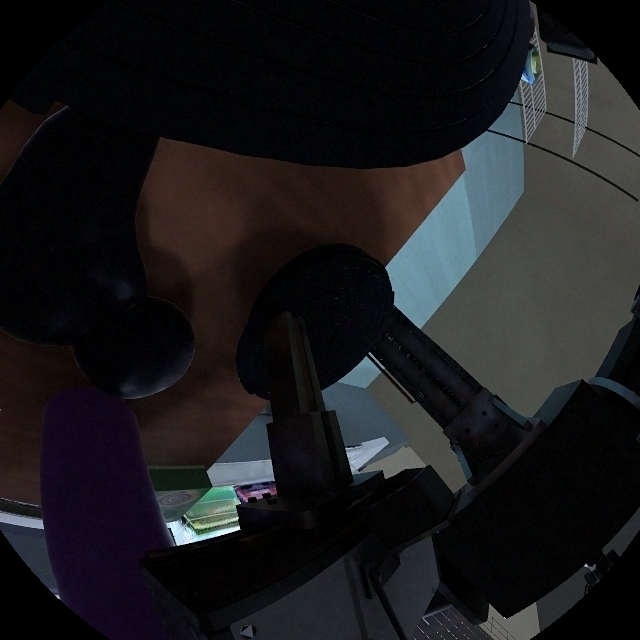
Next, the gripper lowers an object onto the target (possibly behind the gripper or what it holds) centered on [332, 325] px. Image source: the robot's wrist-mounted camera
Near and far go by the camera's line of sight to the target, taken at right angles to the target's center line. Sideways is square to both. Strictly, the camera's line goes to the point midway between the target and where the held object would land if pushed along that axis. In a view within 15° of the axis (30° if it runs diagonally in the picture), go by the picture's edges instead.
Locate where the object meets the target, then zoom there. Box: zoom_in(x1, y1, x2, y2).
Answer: zoom_in(80, 100, 450, 470)
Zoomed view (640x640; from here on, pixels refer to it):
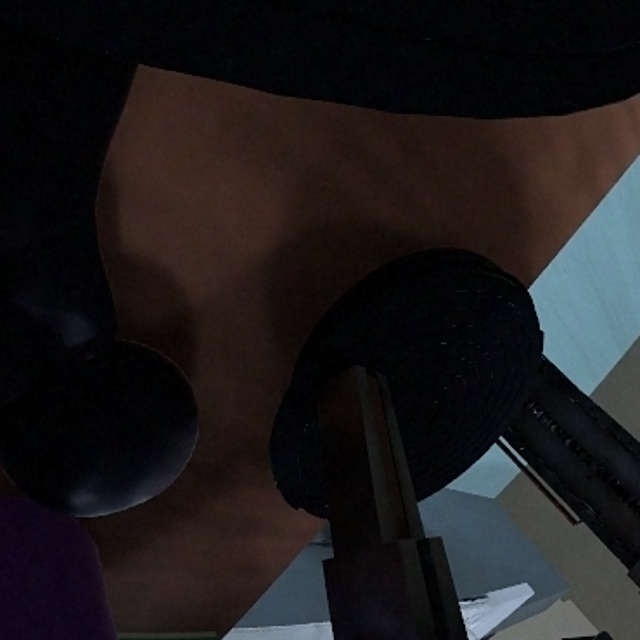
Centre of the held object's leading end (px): (420, 412)
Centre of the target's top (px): (437, 390)
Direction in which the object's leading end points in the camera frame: [-0.53, -0.60, 0.60]
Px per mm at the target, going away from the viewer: 1.3

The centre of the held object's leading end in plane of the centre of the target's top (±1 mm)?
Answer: No
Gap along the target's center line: 18.0 mm
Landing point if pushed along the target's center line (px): (396, 384)

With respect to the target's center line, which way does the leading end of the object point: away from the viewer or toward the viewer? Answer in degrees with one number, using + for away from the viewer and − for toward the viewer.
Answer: -0.8

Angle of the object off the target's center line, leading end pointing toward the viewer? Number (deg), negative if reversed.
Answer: 0.8

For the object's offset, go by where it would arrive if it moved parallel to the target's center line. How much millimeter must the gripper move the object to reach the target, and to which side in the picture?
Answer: 11.1 mm to the right

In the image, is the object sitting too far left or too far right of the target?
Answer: Left

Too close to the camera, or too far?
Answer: Too close.
